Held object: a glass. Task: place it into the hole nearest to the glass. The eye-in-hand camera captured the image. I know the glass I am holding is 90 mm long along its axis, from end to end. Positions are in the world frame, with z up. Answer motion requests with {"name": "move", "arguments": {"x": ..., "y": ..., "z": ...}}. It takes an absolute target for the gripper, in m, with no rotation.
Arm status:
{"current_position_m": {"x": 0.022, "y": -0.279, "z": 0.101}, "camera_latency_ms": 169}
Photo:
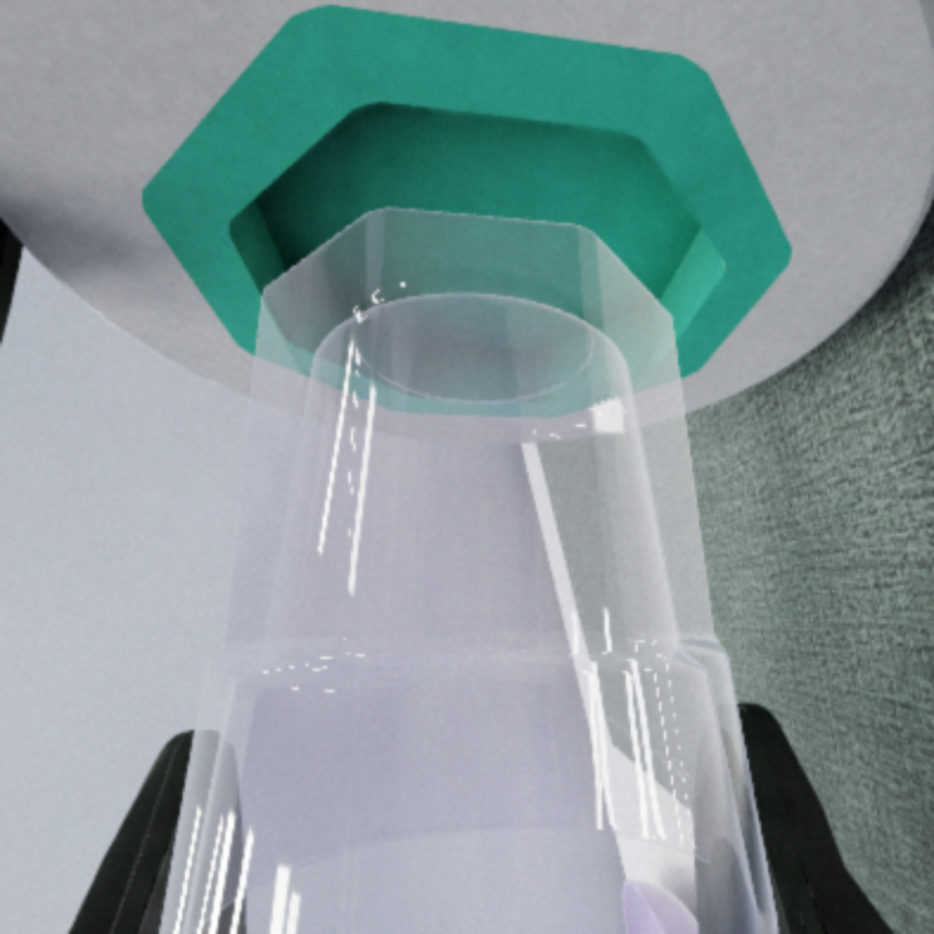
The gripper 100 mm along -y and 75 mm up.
{"name": "move", "arguments": {"x": 0.022, "y": -0.379, "z": 0.176}}
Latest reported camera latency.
169 ms
